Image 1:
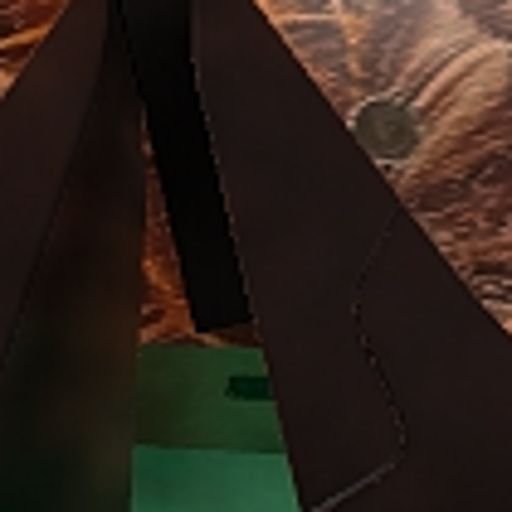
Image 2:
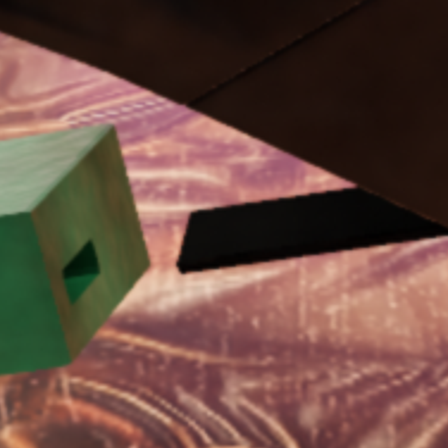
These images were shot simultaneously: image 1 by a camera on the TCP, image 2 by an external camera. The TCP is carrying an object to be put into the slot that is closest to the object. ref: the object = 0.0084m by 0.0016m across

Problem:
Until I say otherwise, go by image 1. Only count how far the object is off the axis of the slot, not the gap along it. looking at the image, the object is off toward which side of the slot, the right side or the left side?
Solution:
the left side

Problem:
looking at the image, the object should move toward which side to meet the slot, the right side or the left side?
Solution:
the right side

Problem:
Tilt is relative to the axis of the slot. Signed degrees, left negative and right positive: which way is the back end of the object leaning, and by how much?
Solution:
+2°

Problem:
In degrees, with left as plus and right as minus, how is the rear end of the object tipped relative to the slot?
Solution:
-2°

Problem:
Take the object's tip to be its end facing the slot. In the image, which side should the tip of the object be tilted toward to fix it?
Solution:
Right

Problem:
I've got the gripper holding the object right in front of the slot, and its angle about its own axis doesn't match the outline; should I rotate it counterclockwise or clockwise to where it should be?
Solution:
Rotate it 21° clockwise.

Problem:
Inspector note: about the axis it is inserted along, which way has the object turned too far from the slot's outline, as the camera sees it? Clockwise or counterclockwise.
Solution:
counterclockwise

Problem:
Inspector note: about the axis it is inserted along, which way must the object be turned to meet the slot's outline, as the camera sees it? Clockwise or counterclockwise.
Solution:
clockwise

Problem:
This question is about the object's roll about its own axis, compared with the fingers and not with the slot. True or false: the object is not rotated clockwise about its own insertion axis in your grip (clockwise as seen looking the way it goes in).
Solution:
True

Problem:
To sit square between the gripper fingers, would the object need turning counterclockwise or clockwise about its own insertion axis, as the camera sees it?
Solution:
Clockwise

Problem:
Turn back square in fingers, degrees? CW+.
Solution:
+7°
